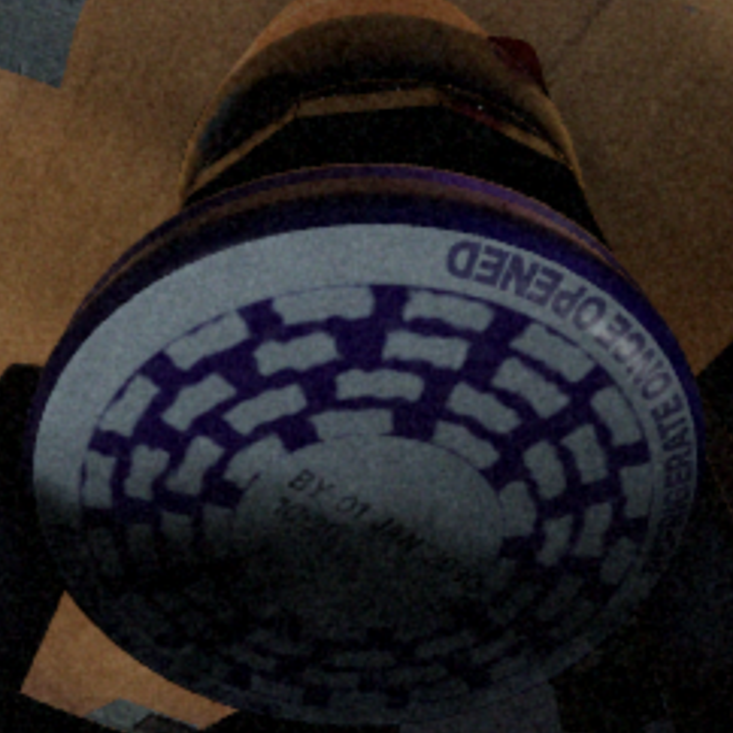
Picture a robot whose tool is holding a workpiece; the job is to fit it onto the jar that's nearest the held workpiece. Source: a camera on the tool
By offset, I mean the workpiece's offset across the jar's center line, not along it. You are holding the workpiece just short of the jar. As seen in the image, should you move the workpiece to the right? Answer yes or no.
Yes

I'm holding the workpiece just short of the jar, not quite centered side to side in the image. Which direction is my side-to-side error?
Leftward.

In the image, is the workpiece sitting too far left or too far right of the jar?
Left

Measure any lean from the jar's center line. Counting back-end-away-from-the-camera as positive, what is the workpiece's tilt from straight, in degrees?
-10 degrees

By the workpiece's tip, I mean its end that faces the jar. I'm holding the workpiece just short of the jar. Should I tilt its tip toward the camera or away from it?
Toward the camera.

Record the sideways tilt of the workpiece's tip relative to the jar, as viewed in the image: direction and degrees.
Left, 2°

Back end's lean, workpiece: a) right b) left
a

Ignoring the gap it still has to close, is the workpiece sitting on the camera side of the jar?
No
